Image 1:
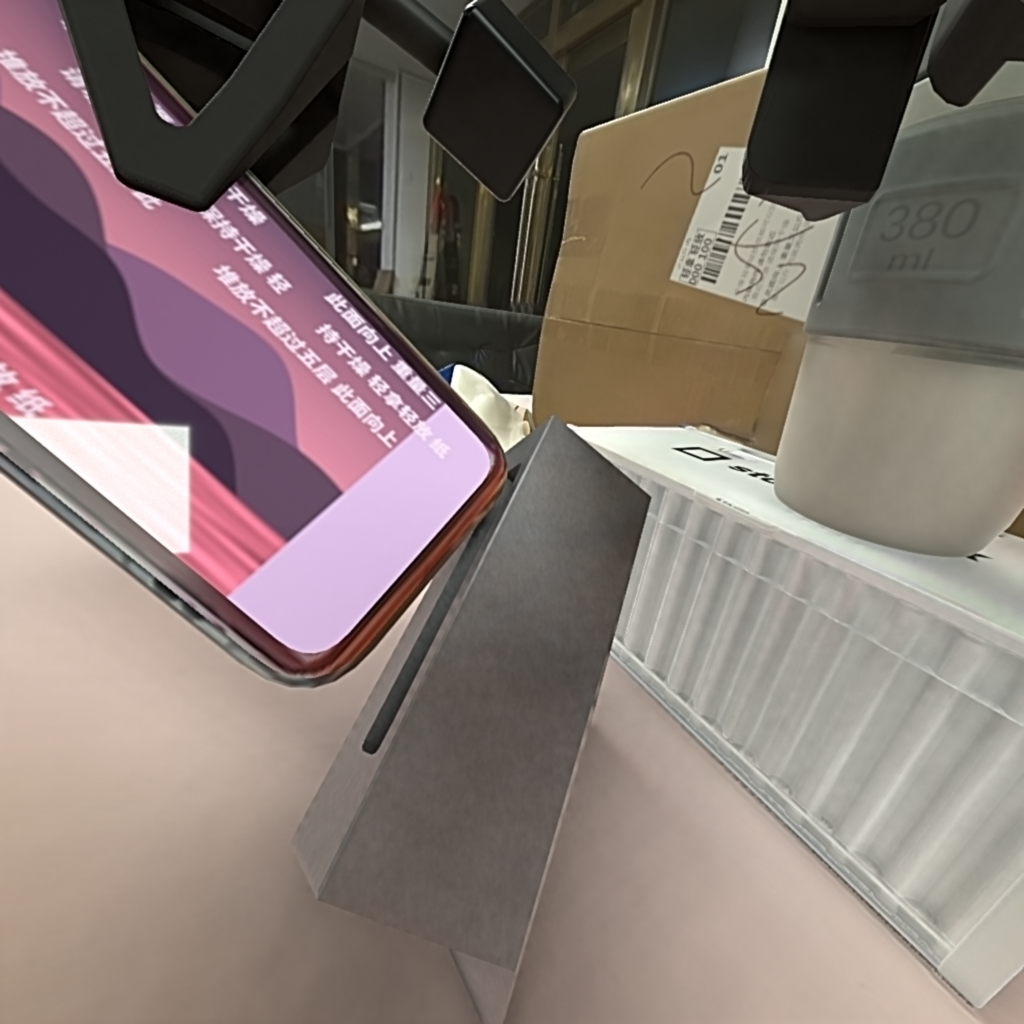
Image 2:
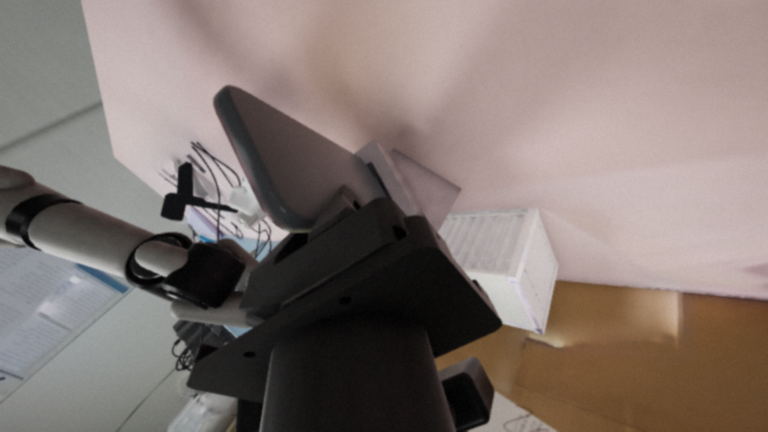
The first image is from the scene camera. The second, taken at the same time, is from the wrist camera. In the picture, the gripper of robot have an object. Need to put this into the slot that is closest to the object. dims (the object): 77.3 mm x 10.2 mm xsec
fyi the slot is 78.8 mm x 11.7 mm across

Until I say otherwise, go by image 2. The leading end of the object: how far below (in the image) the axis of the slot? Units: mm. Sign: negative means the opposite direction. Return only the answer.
+1

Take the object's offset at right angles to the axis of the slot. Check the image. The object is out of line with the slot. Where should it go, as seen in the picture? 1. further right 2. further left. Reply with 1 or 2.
1

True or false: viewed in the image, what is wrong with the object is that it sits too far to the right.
False

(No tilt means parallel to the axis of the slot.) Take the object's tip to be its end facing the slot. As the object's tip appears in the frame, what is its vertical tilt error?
Tip tilted up

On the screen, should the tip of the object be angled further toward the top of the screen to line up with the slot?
No

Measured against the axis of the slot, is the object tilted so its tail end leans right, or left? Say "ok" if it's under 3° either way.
right

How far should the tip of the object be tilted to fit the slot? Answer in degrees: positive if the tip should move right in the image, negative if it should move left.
+4°

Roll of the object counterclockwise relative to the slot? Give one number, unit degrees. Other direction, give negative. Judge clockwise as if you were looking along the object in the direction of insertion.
-1
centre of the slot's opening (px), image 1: [453, 584]
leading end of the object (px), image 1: [435, 571]
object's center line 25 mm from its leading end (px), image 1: [355, 495]
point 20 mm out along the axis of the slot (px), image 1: [383, 539]
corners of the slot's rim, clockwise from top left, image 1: [503, 474], [524, 459], [375, 756], [359, 749]
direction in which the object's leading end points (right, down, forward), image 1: [0.68, 0.70, 0.20]
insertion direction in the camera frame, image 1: [0.77, 0.57, 0.29]
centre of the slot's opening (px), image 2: [382, 193]
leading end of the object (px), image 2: [377, 192]
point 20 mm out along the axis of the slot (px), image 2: [374, 188]
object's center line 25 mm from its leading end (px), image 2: [368, 189]
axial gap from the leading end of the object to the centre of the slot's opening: 6 mm
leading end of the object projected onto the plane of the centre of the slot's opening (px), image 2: [380, 194]
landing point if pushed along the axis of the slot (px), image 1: [456, 585]

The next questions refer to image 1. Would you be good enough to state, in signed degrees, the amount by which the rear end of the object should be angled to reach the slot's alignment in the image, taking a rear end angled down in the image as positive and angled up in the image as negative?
+10°
